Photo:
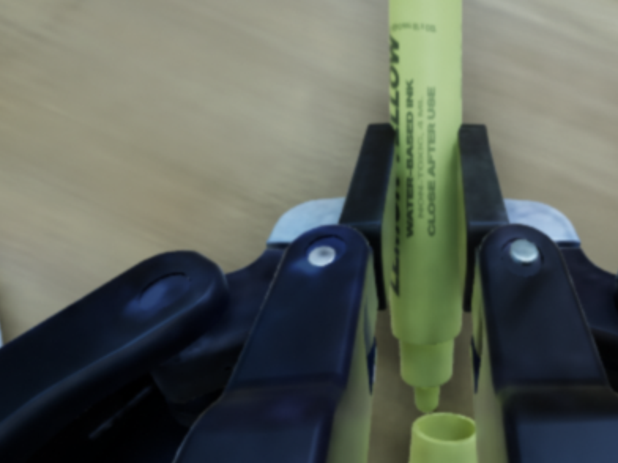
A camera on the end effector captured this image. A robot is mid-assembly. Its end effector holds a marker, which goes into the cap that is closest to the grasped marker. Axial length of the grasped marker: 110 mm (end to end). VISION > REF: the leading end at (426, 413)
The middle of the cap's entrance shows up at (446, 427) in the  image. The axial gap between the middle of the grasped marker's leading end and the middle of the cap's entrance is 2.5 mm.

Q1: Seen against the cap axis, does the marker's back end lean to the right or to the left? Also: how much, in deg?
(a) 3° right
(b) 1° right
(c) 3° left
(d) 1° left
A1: c

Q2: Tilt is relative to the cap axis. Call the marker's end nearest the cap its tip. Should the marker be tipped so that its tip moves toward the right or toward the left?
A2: Its tip should move toward the left.

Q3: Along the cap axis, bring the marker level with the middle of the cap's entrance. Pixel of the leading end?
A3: (426, 425)

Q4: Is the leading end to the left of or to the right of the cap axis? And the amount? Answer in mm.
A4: 4.8 mm left

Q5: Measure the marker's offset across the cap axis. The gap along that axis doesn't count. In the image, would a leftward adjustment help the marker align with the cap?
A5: No

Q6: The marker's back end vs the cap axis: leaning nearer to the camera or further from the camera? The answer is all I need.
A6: nearer

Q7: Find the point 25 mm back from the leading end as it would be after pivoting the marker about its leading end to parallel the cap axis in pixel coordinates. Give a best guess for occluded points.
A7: (433, 296)

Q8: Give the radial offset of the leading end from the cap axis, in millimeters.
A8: 4.8
